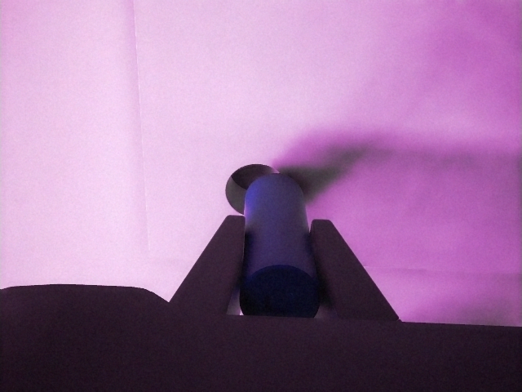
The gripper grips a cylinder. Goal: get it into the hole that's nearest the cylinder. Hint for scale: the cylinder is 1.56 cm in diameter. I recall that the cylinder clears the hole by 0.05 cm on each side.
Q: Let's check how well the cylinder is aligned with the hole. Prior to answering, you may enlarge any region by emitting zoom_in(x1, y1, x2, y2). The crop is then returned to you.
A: zoom_in(140, 72, 460, 392)
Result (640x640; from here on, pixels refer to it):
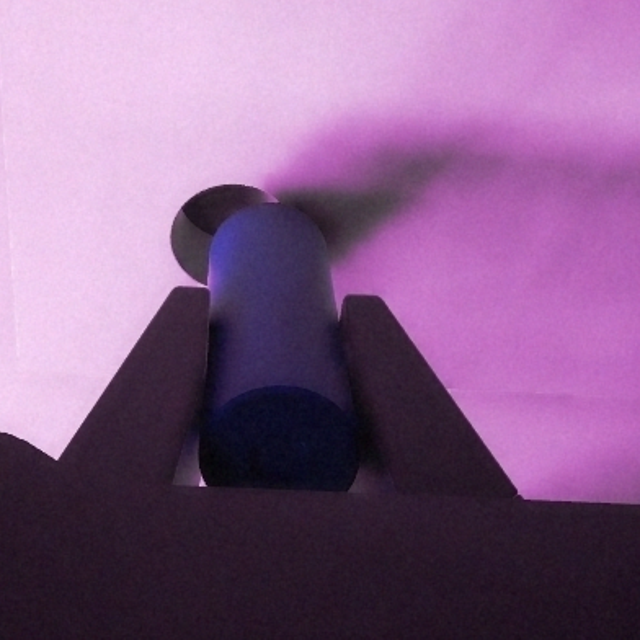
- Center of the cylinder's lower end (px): [268, 256]
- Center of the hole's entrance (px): [233, 239]
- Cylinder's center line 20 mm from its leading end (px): [271, 323]
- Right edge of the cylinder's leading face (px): [327, 256]
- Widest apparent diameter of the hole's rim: 123 px
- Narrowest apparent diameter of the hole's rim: 105 px
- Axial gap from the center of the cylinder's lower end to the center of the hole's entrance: 4.5 mm
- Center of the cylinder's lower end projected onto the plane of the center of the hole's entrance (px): [267, 238]

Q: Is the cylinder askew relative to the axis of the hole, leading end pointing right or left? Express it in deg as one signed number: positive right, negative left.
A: -1

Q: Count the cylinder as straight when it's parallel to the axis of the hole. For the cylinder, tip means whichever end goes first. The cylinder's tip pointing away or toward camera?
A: away

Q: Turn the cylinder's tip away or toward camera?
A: toward

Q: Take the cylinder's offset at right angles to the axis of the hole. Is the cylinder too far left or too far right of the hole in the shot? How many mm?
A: Right, 4.7 mm

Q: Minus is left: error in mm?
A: 4.7 mm

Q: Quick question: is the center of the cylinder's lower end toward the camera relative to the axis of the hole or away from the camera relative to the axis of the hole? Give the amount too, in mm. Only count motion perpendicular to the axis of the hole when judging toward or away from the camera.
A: Toward, 0.2 mm
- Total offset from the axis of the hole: 4.7 mm
